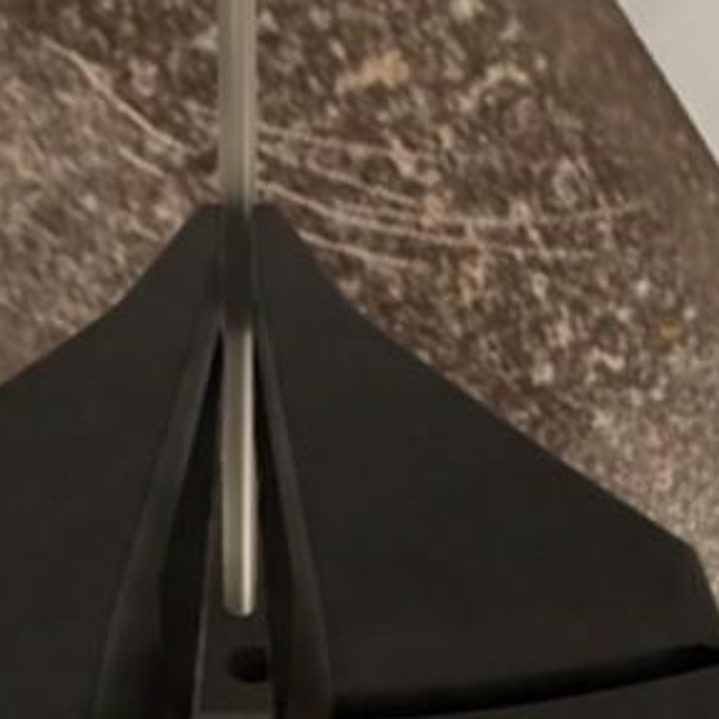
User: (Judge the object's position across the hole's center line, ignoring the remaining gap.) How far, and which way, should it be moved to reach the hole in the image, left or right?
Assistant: 1.8 mm right
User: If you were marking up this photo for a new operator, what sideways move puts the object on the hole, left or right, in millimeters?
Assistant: Right, 1.8 mm
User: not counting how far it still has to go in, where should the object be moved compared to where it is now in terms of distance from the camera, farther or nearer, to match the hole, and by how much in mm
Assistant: nearer, 6.7 mm
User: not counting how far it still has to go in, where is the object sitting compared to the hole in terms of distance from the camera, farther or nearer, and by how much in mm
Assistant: farther, 6.7 mm
